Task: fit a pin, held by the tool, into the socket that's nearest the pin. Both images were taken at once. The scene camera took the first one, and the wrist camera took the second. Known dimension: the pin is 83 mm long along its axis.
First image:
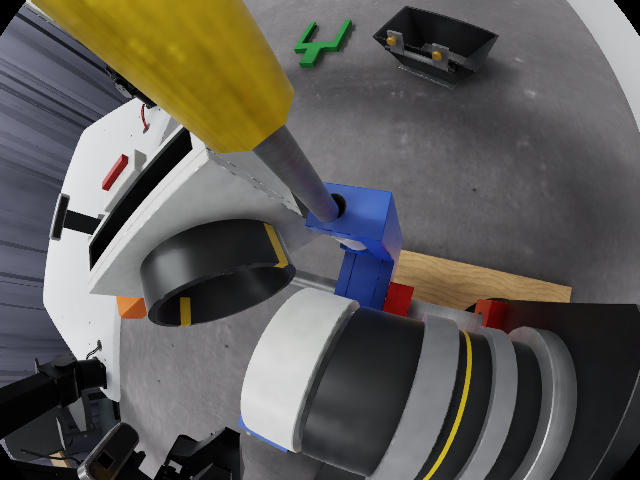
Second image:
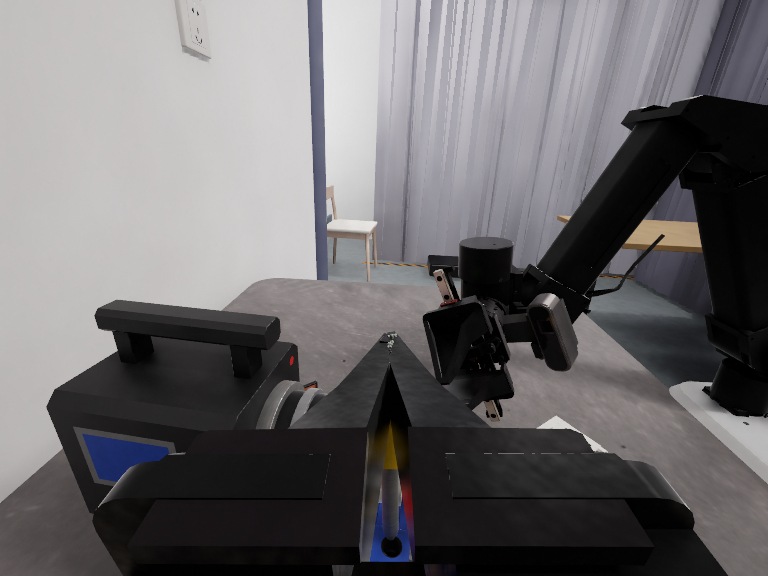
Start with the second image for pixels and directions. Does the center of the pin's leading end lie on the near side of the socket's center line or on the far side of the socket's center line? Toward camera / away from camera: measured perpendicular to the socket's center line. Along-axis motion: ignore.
Far side
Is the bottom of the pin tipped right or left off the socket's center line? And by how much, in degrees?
3° right
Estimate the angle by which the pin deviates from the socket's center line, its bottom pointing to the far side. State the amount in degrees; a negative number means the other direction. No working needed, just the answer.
+2
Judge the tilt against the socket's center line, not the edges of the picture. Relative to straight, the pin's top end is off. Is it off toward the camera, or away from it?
toward
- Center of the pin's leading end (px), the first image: x=331, y=216
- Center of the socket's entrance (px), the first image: x=332, y=206
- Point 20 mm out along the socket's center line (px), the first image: x=309, y=182
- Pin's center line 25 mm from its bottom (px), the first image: x=305, y=183
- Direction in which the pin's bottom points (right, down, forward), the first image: [0.28, 0.22, 0.94]
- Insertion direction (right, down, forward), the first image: [0.34, 0.19, 0.92]
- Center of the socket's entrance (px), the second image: x=391, y=546
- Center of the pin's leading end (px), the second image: x=390, y=535
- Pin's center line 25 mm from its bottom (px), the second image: x=390, y=498
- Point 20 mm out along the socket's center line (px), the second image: x=394, y=515
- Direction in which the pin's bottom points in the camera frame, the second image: [0.02, 0.91, 0.41]
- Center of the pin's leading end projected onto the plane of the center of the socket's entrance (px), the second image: x=390, y=537
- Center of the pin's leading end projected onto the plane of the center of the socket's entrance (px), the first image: x=332, y=217
